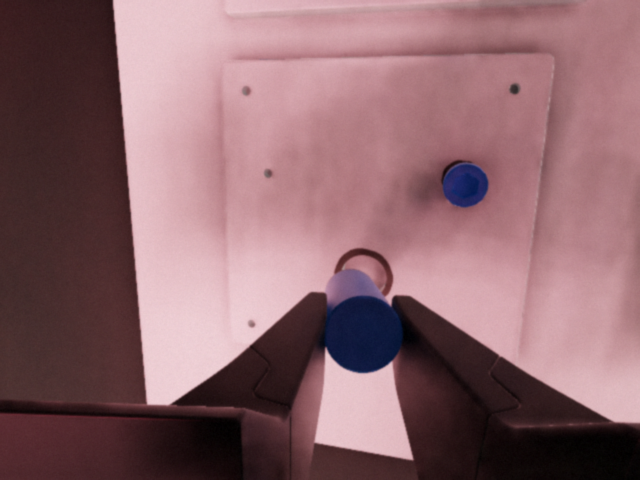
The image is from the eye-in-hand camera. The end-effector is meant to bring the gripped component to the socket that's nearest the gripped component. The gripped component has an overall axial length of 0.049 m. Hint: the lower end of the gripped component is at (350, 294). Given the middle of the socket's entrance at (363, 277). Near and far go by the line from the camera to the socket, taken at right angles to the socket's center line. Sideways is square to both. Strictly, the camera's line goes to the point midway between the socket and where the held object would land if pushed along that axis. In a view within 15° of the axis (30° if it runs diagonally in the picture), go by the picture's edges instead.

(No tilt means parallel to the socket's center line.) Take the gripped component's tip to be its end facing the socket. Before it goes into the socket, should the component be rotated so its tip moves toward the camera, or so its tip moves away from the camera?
It should be rotated so its tip moves toward the camera.
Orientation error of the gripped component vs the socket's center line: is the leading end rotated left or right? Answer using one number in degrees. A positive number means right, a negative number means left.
-7
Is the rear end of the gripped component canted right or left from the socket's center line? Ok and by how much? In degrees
7° right
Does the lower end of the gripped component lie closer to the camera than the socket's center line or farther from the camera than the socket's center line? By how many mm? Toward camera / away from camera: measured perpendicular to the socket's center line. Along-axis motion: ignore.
3.3 mm closer
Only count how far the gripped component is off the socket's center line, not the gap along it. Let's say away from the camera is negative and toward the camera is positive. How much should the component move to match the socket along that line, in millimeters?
-3.3 mm
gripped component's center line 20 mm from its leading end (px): (354, 306)
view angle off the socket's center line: 20°
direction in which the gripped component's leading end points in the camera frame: [0.02, -0.05, 1.00]
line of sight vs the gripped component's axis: 10°
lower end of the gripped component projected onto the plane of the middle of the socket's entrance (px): (364, 268)
